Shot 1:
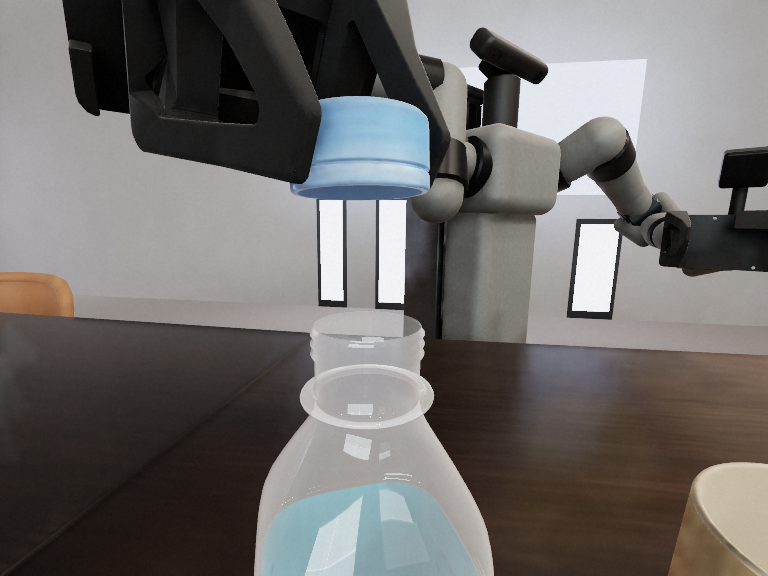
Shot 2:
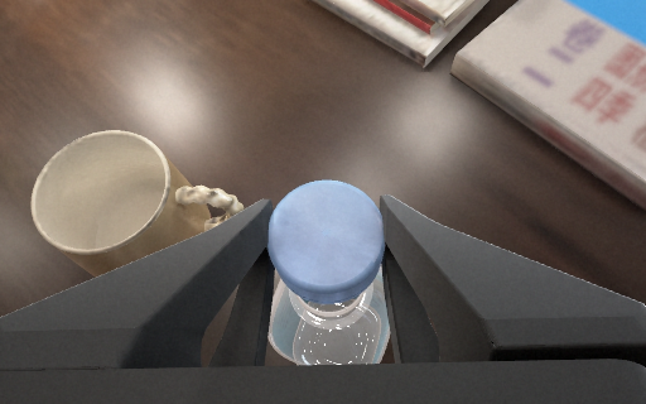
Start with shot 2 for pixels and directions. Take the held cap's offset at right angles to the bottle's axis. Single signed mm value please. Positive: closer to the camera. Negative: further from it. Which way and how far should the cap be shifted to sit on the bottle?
-1.9
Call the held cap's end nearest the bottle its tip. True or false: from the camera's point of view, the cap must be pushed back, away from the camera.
True
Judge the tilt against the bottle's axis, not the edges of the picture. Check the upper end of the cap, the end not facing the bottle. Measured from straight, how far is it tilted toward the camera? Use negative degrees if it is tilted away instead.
3°
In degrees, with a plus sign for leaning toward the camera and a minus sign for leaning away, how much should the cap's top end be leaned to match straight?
-3°
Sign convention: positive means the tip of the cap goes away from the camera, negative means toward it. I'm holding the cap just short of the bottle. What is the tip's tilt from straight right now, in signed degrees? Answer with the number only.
3
